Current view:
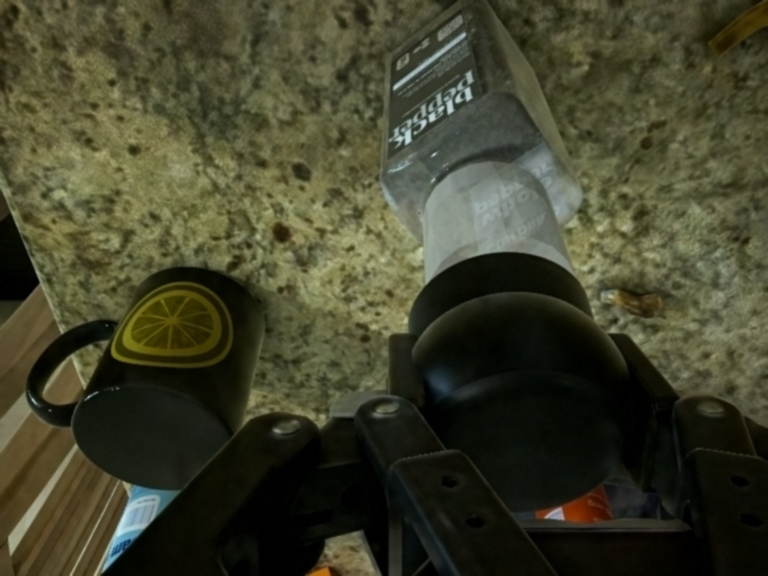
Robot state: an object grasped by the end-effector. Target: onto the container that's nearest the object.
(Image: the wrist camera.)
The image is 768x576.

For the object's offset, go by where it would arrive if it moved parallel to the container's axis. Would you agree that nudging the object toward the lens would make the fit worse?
Yes

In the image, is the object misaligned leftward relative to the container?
Yes

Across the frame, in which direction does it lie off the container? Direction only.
left
